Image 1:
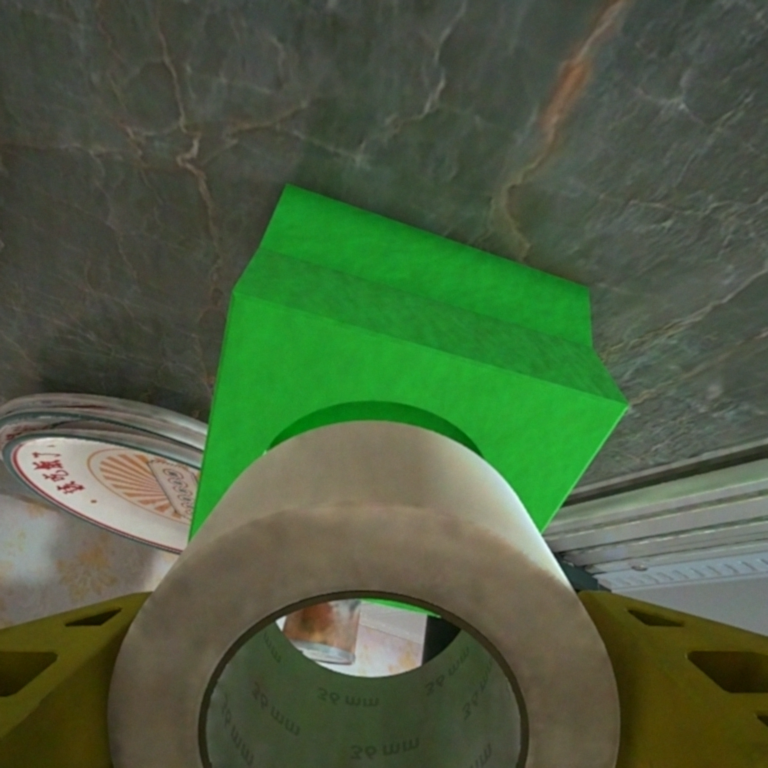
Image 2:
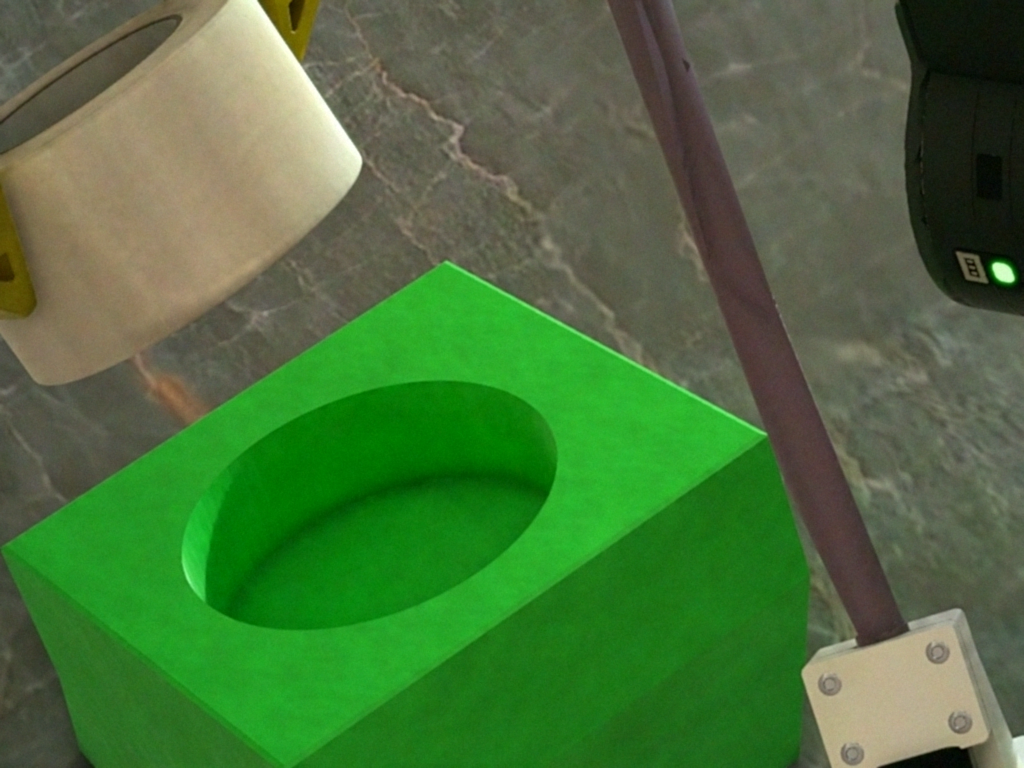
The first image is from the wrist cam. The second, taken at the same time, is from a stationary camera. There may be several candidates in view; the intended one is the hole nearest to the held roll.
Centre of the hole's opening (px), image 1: (373, 497)
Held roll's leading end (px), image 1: (370, 584)
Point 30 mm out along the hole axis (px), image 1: (370, 587)
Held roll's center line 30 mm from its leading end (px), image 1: (365, 702)
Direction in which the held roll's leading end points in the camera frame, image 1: [0.00, -0.19, 0.98]
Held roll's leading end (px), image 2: (197, 267)
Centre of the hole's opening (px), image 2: (368, 500)
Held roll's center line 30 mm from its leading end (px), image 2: (96, 121)
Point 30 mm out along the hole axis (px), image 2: (314, 360)
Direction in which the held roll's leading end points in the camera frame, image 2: [0.53, 0.80, 0.28]
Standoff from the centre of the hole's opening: 45.1 mm
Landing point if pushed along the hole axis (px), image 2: (281, 476)
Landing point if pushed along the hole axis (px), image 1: (376, 439)
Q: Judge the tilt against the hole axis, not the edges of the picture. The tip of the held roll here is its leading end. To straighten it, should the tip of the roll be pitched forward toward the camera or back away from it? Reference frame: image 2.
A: The tip should be pitched back away from the camera.
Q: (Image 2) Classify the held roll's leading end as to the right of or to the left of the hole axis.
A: Left
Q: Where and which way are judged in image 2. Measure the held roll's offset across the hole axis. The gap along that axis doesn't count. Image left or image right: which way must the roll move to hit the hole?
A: Image right
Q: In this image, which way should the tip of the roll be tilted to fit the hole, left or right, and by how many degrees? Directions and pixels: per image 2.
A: Left, 13 degrees
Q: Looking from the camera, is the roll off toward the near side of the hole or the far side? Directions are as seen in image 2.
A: Far side
